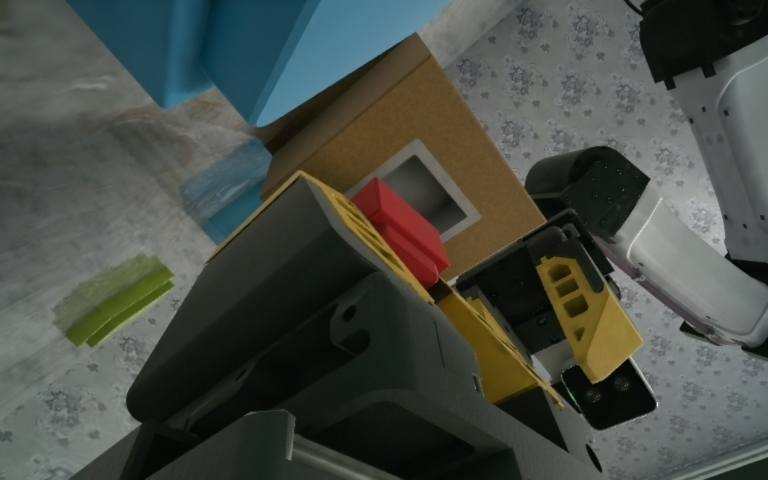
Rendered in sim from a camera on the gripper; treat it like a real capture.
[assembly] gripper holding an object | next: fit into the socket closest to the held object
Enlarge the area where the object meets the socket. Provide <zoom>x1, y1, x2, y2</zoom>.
<zoom>190, 50, 500, 360</zoom>
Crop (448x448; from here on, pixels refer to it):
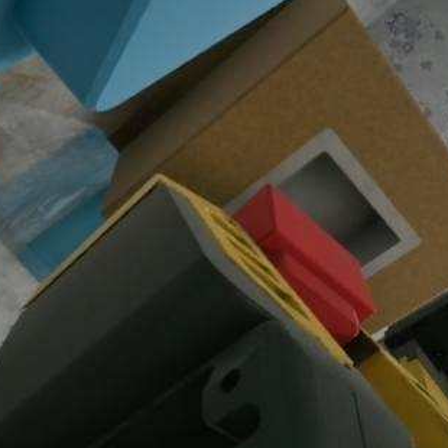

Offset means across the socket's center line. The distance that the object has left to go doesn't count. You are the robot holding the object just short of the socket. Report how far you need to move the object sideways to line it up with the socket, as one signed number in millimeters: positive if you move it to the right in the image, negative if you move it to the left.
+11.9 mm

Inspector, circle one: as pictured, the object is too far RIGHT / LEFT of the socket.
Left
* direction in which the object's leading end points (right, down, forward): [-0.09, -0.59, 0.80]

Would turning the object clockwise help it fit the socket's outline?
Yes.

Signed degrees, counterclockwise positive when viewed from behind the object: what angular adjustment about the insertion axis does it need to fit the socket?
-5
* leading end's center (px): (267, 265)
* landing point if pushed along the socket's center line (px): (263, 226)
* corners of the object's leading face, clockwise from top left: (173, 269), (268, 181), (360, 262), (267, 335)
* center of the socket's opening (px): (310, 236)
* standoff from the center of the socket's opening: 17.2 mm

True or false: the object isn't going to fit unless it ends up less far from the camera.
False

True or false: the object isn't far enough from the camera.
True
